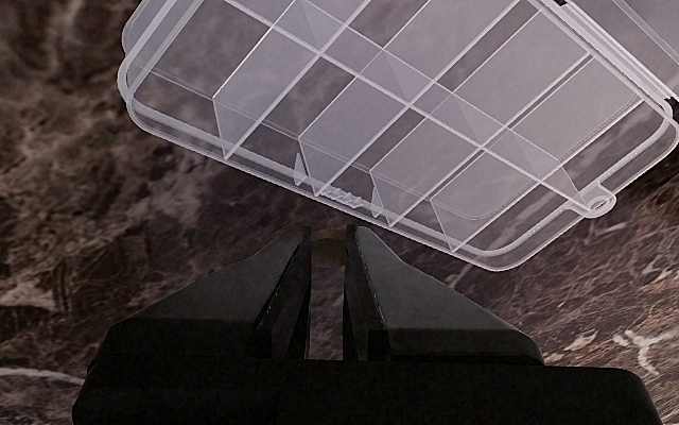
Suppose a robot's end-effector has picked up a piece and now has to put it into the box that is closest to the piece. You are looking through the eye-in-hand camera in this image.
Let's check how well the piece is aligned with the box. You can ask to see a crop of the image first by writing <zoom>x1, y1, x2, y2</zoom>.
<zoom>100, 15, 510, 425</zoom>
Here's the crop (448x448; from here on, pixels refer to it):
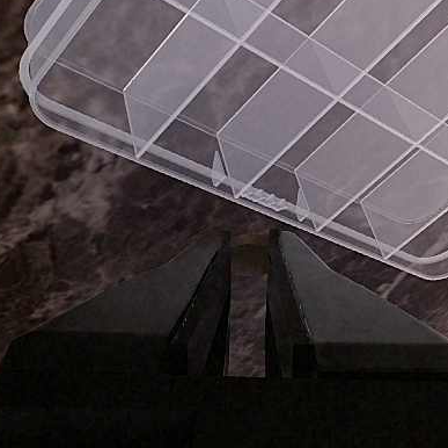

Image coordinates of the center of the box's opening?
(326,171)

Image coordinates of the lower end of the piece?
(251,244)

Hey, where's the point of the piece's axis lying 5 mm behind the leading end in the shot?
(250,263)

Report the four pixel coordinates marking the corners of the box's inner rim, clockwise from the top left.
(237,198), (337,101), (413,145), (316,230)

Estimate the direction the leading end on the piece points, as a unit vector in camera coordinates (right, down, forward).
[0.02, -0.78, 0.62]

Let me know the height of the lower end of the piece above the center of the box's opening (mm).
3.3

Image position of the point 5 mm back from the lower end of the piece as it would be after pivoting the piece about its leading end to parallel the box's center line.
(256,262)

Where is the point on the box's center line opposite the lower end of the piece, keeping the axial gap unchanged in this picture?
(330,183)

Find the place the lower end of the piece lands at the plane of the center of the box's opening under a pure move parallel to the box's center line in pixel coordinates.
(247,233)

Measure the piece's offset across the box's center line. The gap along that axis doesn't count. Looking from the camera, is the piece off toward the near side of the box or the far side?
Far side

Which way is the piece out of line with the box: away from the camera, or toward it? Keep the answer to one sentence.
It is out of line away from the camera.
